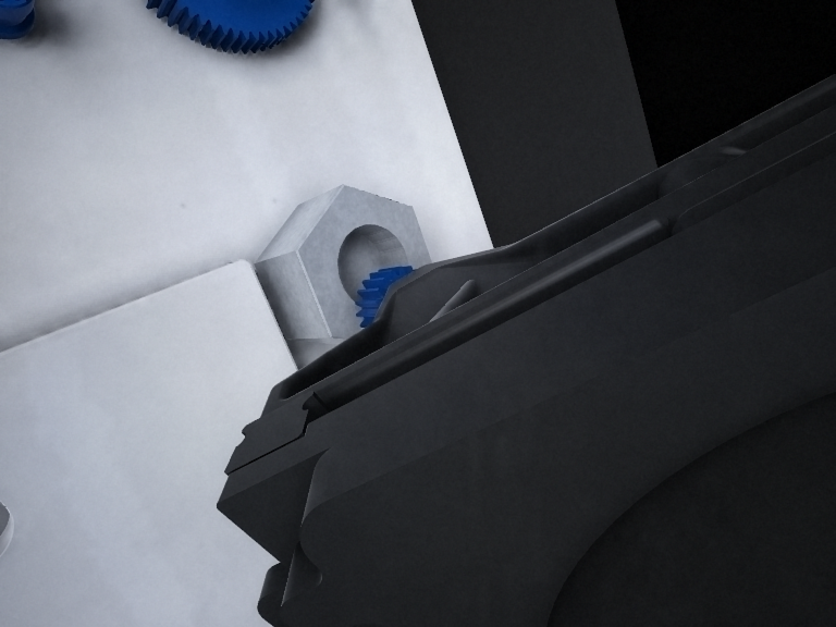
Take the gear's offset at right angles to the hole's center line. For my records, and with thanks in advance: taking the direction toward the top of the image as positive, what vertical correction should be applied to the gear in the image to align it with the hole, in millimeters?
+12 mm

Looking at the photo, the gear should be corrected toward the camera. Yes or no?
Yes

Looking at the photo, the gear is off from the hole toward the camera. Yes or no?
No

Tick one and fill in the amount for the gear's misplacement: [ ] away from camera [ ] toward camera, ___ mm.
Away from camera, 1 mm
